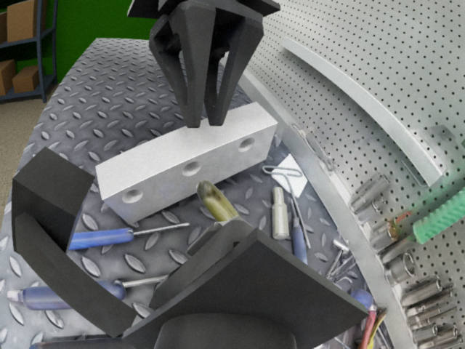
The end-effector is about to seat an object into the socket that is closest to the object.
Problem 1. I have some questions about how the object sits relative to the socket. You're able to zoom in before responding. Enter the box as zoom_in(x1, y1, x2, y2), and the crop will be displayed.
zoom_in(160, 150, 260, 250)
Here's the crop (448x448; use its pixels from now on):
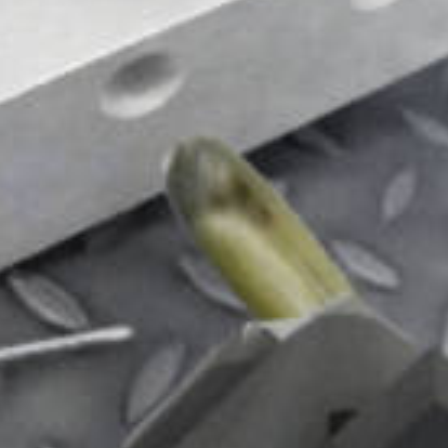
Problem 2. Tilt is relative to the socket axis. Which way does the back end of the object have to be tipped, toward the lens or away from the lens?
Toward the lens
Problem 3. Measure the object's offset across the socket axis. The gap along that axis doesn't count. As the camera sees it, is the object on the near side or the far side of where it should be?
the far side
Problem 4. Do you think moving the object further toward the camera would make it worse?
No
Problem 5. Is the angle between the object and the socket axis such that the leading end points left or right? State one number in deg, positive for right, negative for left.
-7.4
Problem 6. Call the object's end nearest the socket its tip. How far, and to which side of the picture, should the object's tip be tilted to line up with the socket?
7.4° to the right
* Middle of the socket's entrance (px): [144, 85]
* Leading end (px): [182, 151]
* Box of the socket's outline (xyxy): [99, 50, 187, 118]
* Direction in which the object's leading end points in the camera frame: [-0.63, -0.69, 0.36]
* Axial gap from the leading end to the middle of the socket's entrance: 15 mm
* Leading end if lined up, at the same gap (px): [176, 142]
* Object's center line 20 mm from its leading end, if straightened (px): [230, 232]
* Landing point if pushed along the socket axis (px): [150, 96]
